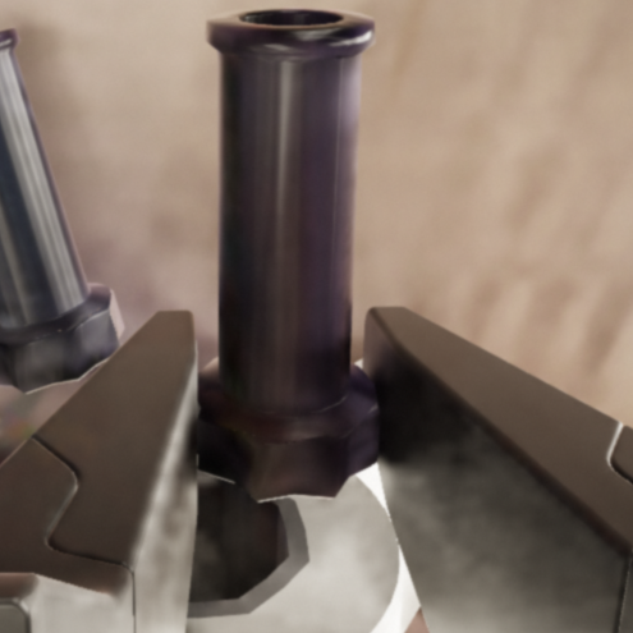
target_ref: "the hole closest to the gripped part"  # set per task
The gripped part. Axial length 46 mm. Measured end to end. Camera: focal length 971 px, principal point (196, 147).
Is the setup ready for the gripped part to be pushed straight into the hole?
Not yet. Shift the gripped part 10 mm left and 2 mm towards the camera. Then slide it straight in.
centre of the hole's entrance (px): (191, 533)
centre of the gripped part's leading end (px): (282, 449)
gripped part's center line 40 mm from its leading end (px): (289, 80)
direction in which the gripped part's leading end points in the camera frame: [0.01, 0.96, 0.28]
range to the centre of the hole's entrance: 11.2 cm
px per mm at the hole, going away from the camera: 6.2
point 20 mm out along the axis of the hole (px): (192, 364)
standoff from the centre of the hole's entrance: 9 mm
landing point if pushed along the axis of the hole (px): (280, 522)
